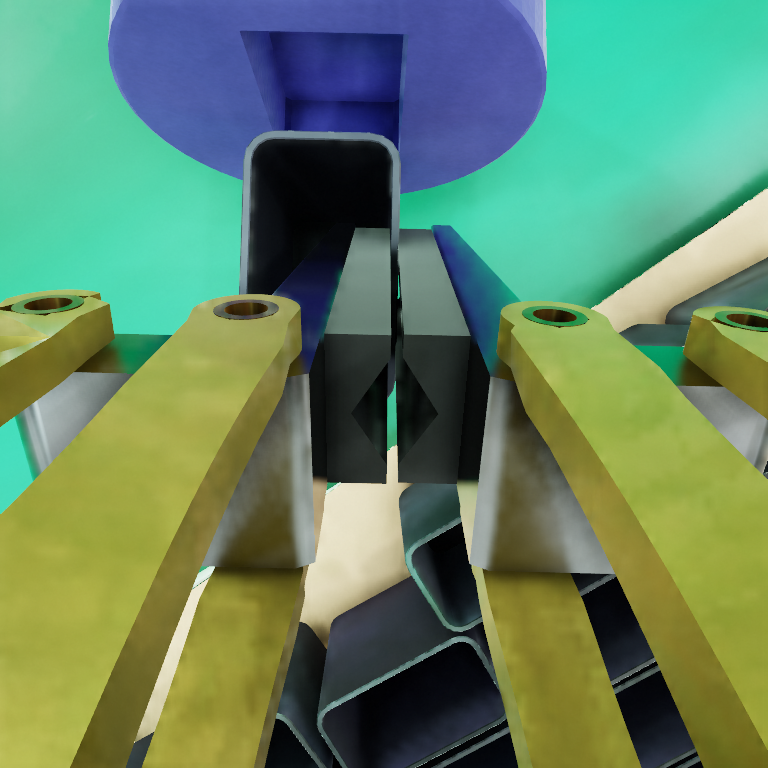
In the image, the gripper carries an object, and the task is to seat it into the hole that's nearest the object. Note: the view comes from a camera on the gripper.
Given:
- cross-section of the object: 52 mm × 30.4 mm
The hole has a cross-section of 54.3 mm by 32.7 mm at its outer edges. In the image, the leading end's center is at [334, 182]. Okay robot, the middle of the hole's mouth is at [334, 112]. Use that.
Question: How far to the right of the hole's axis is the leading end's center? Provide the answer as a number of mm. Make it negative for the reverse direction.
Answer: 0.3
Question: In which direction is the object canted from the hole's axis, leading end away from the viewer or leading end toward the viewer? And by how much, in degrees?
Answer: toward, 4°
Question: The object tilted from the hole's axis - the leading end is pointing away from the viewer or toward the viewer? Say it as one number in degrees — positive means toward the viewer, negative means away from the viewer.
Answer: 4
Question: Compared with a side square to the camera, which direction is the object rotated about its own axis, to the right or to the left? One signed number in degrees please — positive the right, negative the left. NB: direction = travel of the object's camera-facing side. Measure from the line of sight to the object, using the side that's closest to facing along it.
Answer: -5
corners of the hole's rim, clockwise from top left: [239, 30], [408, 34], [398, 167], [284, 165]
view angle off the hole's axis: 59°
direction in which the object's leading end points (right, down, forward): [0.02, -1.00, 0.03]
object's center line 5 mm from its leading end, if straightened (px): [333, 202]
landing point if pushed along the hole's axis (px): [335, 113]
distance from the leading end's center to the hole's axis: 0.6 mm
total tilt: 4°
